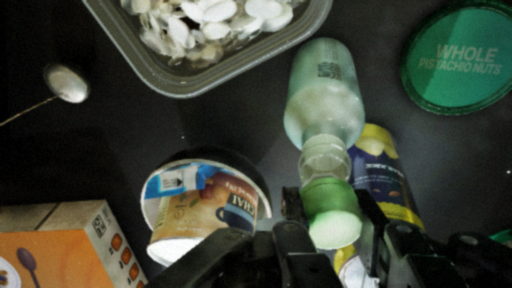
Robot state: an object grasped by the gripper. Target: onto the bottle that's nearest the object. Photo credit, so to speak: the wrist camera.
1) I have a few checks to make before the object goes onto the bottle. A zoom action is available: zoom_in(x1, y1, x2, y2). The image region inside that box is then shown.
zoom_in(290, 160, 390, 260)
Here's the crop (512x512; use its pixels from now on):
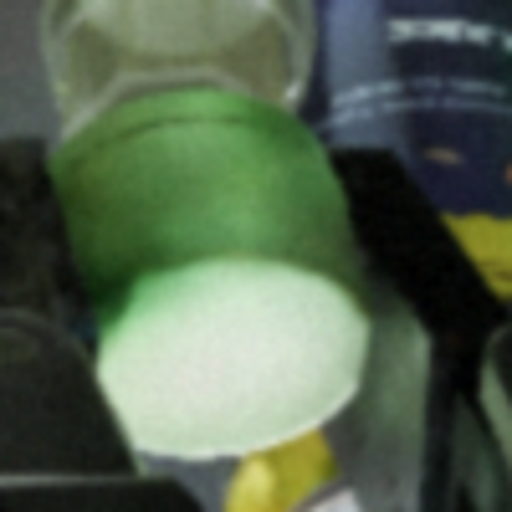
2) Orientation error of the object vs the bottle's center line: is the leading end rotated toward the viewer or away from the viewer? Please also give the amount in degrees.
toward, 6°
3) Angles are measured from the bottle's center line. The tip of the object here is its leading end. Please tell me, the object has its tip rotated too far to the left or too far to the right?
Too far to the left.
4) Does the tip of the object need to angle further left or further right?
Further right
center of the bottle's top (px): [179, 158]
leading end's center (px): [182, 197]
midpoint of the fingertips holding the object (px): [165, 244]
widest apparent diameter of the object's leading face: 298 px
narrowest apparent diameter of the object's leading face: 206 px
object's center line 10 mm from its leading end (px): [201, 287]
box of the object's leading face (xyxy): [34, 88, 330, 298]
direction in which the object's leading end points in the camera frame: [0.00, -0.60, 0.80]
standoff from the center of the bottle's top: 5.2 mm
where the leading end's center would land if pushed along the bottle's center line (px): [181, 159]
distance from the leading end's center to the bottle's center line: 0.2 mm
